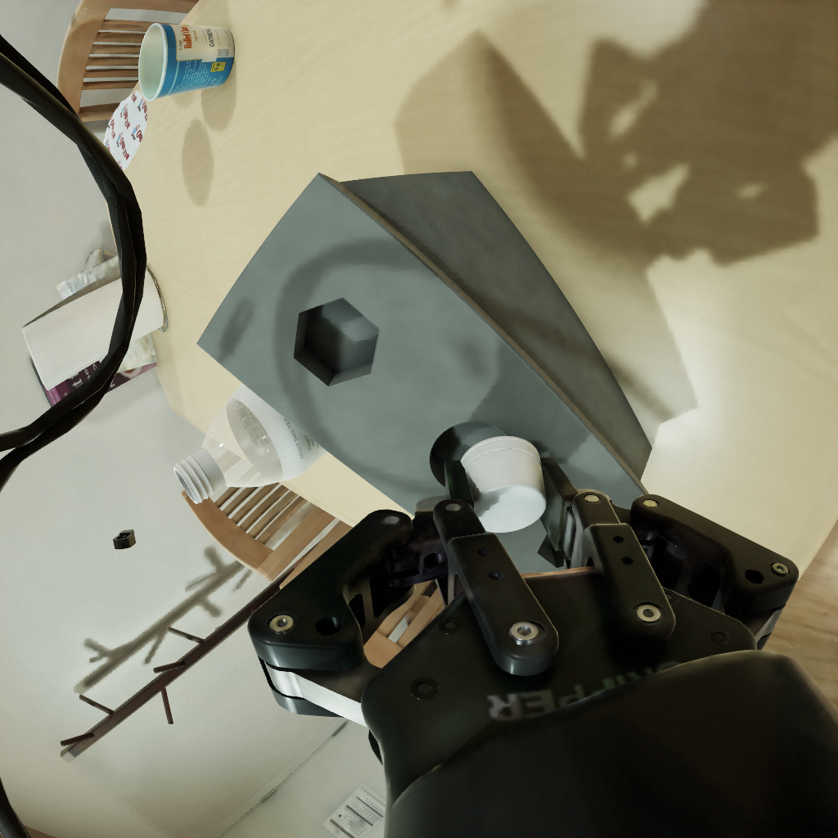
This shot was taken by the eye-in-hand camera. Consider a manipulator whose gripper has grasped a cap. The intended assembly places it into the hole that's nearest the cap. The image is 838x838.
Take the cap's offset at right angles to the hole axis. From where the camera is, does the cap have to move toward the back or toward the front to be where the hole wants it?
back
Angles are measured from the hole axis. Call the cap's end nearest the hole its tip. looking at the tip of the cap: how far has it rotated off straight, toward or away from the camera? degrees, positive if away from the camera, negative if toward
-15°
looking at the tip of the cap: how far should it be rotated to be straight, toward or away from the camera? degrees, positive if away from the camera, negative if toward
+15°
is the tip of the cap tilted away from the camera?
no
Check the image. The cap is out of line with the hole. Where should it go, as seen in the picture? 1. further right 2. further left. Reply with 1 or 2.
2
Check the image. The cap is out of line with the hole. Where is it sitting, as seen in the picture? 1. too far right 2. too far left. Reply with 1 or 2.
1
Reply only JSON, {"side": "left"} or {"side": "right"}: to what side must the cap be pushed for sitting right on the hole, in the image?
{"side": "left"}
